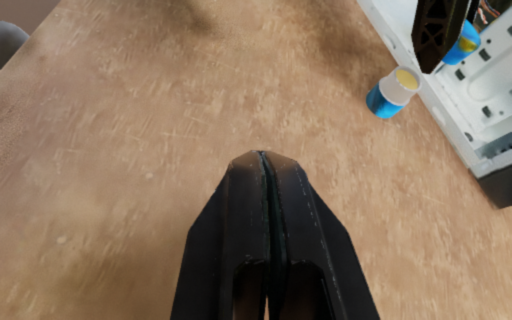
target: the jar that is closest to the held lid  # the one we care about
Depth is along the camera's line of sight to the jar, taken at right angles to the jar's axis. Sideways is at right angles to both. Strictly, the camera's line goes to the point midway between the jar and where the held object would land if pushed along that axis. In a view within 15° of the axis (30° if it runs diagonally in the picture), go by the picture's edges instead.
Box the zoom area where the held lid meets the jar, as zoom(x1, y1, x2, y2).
zoom(380, 0, 500, 120)
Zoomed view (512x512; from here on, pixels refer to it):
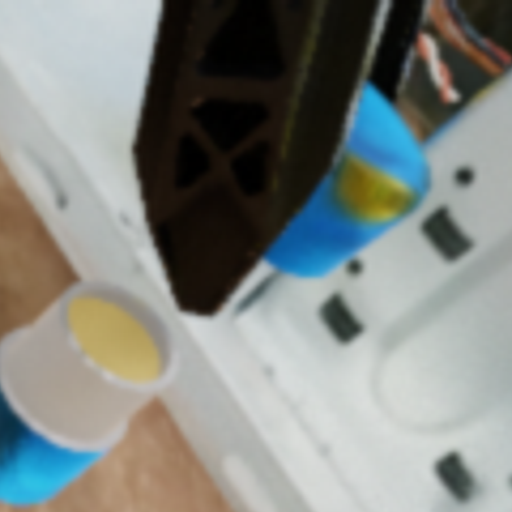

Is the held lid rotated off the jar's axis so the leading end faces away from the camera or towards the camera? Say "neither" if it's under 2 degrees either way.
towards

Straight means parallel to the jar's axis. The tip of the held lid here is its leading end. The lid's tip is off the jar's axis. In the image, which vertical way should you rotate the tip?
Down

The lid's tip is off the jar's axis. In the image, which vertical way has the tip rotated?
Up
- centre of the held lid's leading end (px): [259, 204]
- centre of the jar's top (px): [119, 334]
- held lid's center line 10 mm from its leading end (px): [312, 161]
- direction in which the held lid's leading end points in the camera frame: [-0.40, 0.42, 0.81]
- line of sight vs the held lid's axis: 70 degrees
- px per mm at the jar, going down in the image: 5.2
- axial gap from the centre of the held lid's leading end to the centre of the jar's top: 34.5 mm
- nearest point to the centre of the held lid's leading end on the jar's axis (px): [258, 205]
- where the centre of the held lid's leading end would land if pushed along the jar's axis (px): [120, 333]
